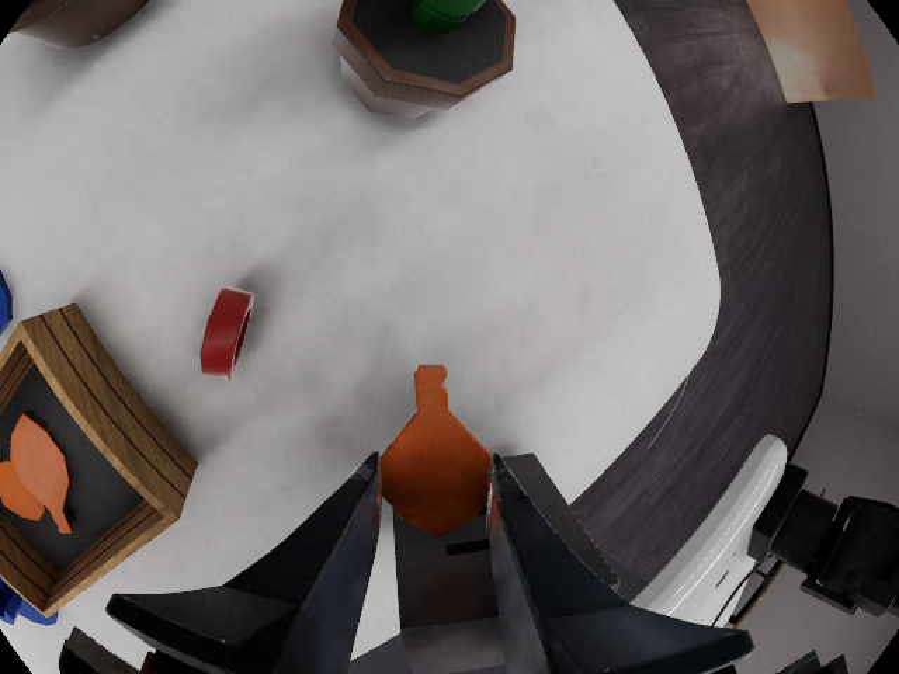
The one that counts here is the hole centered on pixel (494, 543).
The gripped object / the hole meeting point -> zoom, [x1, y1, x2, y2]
[330, 320, 620, 610]
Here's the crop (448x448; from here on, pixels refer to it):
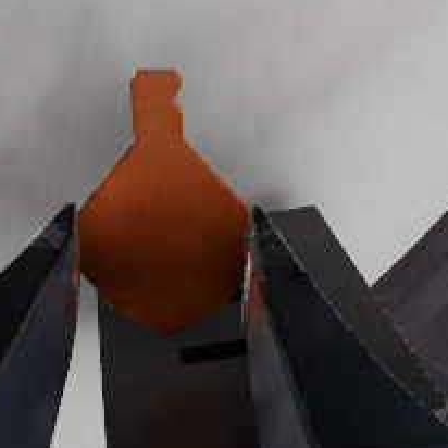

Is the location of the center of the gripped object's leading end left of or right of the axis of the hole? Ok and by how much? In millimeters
left, 17.6 mm

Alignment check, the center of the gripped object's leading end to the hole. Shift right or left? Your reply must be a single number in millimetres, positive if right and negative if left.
17.6

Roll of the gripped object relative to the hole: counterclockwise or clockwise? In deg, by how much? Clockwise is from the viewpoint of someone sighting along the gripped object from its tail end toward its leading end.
clockwise, 8.4 degrees

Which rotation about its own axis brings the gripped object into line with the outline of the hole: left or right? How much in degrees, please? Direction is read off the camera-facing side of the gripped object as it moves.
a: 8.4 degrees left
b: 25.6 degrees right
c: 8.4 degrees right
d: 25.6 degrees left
c

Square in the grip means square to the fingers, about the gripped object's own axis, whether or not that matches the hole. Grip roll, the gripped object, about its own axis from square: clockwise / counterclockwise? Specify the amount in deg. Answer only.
counterclockwise, 1.9 degrees

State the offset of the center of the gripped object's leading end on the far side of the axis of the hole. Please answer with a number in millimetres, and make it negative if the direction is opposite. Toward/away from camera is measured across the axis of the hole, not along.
-2.3

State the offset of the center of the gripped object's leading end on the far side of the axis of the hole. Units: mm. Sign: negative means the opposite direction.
-2.3

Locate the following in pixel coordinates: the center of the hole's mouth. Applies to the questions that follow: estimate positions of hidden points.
[253, 345]

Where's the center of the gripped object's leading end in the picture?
[169, 333]

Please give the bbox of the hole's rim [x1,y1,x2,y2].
[177, 324, 327, 364]

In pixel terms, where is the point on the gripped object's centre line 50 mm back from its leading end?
[157, 115]

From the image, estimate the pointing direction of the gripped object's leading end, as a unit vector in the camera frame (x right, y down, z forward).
[0.03, 0.96, 0.27]

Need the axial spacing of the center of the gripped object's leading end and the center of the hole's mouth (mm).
6.6 mm

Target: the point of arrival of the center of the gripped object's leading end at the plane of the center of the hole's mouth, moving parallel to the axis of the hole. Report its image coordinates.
[170, 354]

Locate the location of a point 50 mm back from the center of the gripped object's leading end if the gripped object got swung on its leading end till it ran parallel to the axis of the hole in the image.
[154, 114]

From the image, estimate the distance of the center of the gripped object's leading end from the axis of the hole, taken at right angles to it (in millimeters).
17.7 mm
